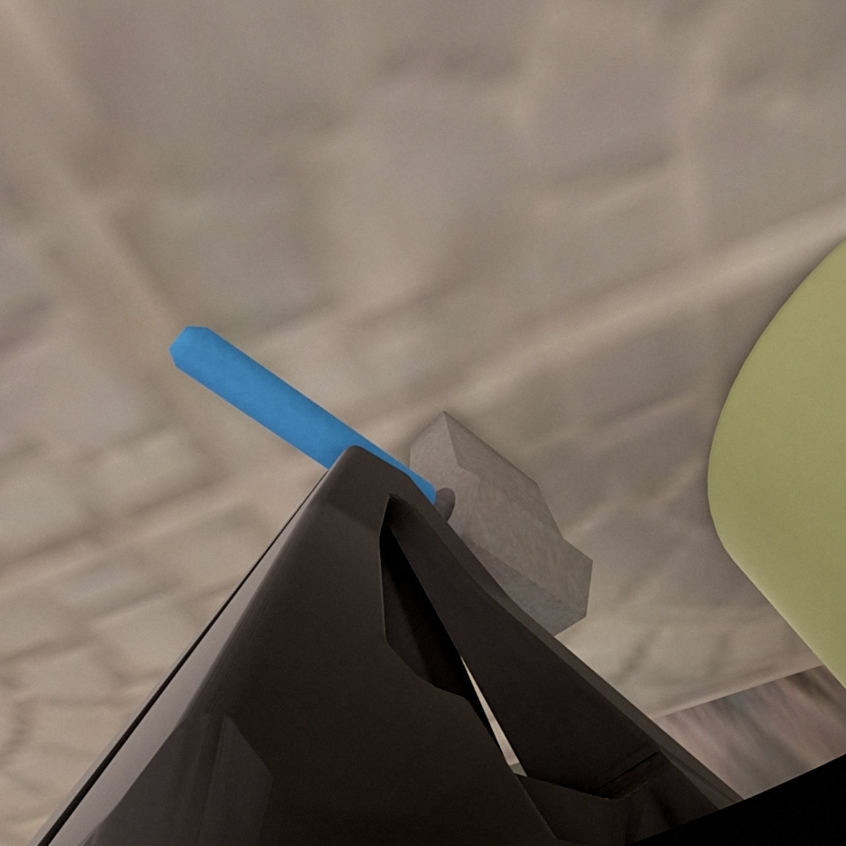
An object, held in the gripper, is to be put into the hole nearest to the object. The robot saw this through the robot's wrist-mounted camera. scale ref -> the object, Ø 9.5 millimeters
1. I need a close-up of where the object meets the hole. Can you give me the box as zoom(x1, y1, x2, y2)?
zoom(250, 340, 530, 620)
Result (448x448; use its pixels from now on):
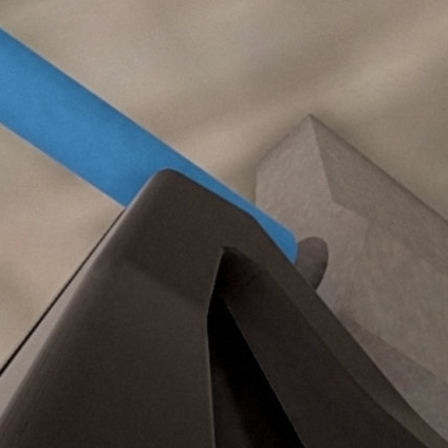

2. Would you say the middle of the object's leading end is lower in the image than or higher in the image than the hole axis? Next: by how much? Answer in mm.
0.2 mm lower

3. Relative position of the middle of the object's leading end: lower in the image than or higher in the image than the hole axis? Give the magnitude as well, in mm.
0.2 mm lower

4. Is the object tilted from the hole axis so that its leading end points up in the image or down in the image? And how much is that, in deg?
1 degree down

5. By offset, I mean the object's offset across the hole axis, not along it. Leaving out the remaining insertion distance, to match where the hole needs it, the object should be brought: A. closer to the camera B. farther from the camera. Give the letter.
B

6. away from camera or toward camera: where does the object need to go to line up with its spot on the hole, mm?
away from camera, 8.4 mm
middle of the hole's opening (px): (295, 276)
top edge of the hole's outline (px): (321, 237)
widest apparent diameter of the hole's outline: 94 px
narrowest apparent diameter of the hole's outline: 47 px
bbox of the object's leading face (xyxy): [251, 233, 300, 297]
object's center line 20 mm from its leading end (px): (156, 183)
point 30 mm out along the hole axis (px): (130, 166)
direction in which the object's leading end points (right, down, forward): [0.73, 0.56, 0.39]
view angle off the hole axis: 60 degrees

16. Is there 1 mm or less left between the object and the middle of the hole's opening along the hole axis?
no
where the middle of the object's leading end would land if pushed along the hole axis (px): (321, 295)
